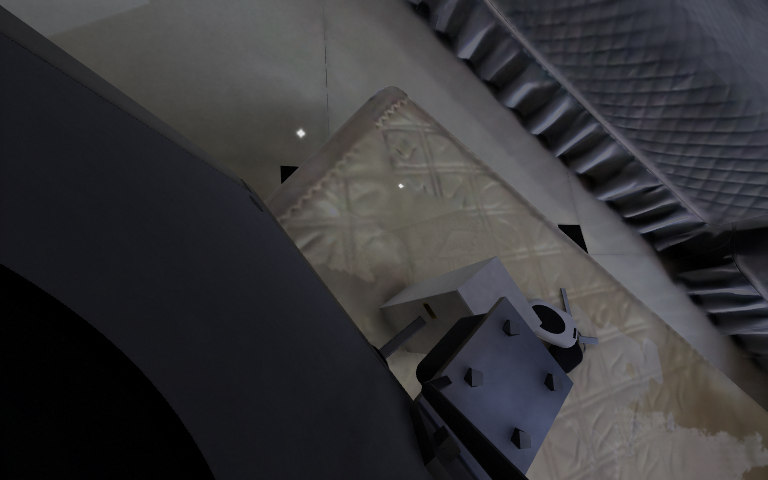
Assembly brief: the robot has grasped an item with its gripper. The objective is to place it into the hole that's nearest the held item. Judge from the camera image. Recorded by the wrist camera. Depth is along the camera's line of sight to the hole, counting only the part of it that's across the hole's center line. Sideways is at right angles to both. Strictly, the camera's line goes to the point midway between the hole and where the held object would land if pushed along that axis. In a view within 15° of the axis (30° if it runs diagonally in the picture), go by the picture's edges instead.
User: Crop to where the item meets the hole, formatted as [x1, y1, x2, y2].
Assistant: [360, 260, 460, 360]
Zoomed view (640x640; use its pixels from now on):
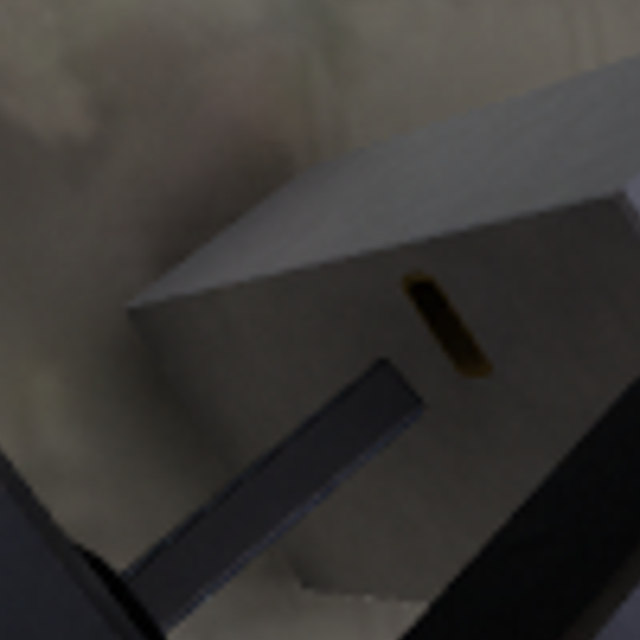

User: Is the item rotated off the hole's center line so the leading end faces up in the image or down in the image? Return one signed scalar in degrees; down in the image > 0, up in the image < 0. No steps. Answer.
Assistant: 0

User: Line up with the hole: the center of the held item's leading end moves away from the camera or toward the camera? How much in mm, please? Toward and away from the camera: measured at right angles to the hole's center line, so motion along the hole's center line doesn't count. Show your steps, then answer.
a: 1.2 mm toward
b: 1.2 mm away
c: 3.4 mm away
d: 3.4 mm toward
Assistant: Leading end at (405, 382), hole at (445, 325)
Gap along the axis ≈ 5.0 mm
Pushed straight in, it lands at (444, 349)
Its miss has a component of 16.8 px away from the camera
Scale that way ≈ 4.9 px/mm
Offset = 16.8 / 4.9 = 3.4 mm
So: d

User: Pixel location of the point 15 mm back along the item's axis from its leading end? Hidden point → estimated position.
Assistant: (277, 490)

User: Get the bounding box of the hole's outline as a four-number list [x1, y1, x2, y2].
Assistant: [407, 281, 483, 368]

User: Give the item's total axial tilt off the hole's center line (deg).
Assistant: 5
